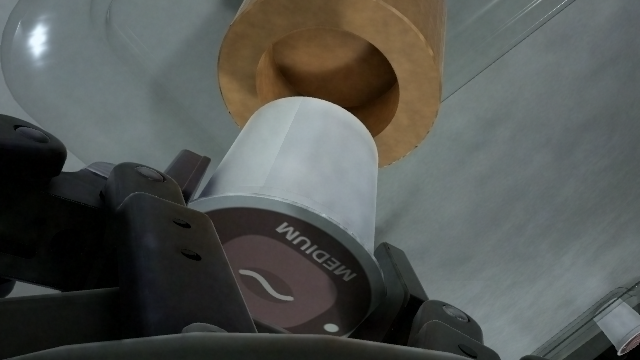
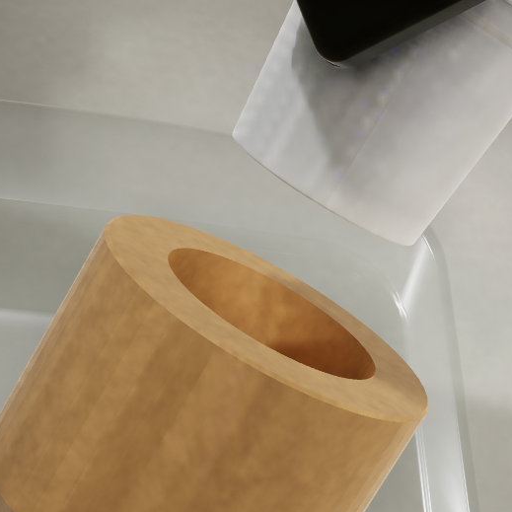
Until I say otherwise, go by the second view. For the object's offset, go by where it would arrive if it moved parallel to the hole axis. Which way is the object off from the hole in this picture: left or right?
left
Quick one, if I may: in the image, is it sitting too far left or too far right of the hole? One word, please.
left
